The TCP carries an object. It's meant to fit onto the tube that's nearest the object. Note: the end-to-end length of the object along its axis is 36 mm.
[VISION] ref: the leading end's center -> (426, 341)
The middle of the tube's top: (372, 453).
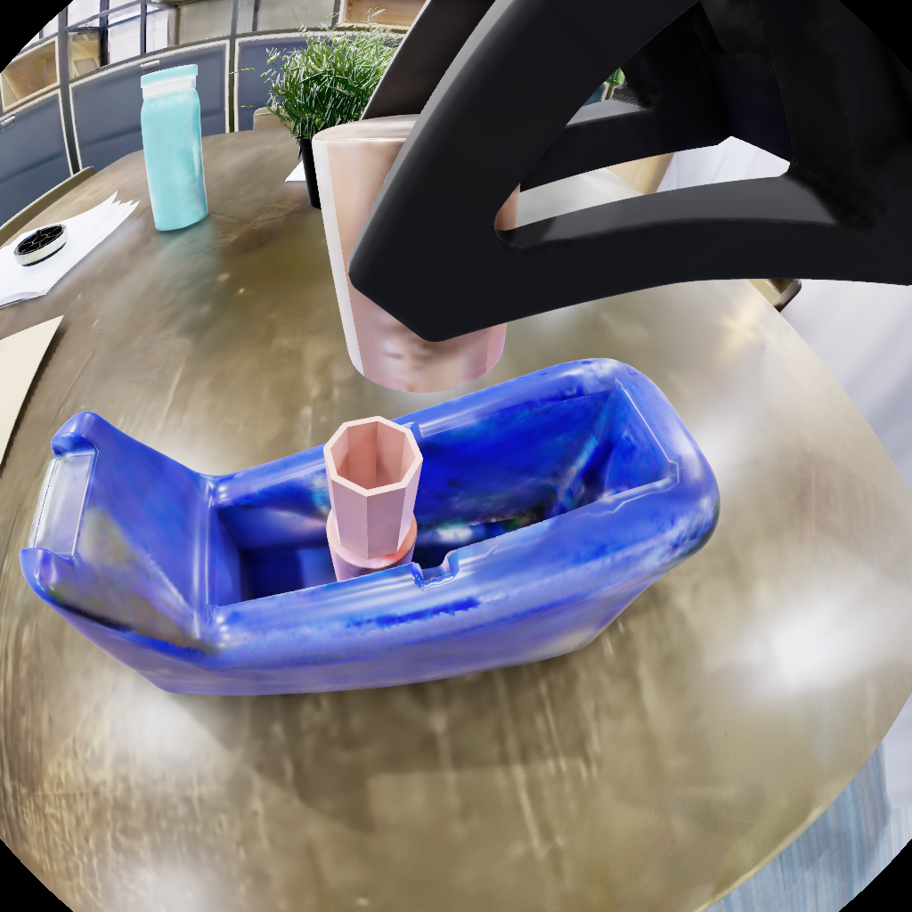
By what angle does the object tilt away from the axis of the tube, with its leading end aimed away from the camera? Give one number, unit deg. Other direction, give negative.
0
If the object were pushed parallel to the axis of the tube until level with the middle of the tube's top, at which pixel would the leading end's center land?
(410, 439)
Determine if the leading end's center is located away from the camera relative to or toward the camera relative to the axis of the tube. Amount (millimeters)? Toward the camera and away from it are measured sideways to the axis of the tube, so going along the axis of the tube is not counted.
Away, 5 mm
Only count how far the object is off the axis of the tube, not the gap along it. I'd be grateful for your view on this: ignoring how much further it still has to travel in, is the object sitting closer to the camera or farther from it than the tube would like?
farther
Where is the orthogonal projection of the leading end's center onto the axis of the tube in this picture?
(377, 353)
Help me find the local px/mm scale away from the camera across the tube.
3.9
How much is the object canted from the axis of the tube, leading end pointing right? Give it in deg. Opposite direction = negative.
10
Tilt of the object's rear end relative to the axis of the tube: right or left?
Left
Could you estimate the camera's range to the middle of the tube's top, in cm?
8.5 cm
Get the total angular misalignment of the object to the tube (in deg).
10°
